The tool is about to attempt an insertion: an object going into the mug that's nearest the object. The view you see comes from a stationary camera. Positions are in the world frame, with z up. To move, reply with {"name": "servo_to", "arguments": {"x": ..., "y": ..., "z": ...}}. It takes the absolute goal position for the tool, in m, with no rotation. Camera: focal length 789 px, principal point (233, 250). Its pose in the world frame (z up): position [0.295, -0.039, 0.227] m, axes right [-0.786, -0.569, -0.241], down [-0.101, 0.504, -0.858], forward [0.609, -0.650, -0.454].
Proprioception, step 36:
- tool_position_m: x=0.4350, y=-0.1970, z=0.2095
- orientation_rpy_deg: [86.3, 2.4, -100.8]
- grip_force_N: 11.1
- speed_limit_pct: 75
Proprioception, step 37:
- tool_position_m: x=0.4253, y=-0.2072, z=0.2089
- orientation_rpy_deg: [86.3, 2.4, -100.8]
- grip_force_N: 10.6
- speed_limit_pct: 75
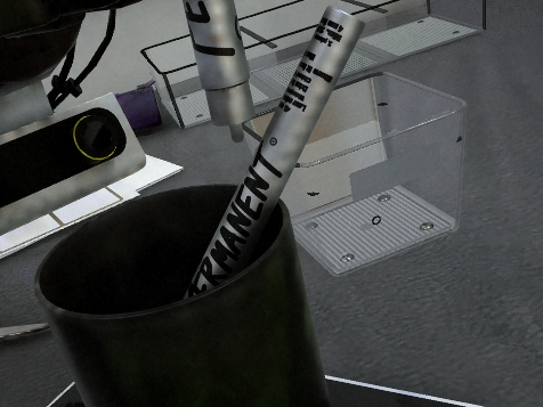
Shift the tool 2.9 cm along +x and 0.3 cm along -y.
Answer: {"name": "servo_to", "arguments": {"x": 0.4543, "y": -0.2102, "z": 0.2089}}
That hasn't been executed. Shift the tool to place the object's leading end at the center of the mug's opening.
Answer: {"name": "servo_to", "arguments": {"x": 0.4521, "y": -0.1900, "z": 0.1822}}
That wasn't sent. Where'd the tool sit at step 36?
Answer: x=0.4350, y=-0.1970, z=0.2095
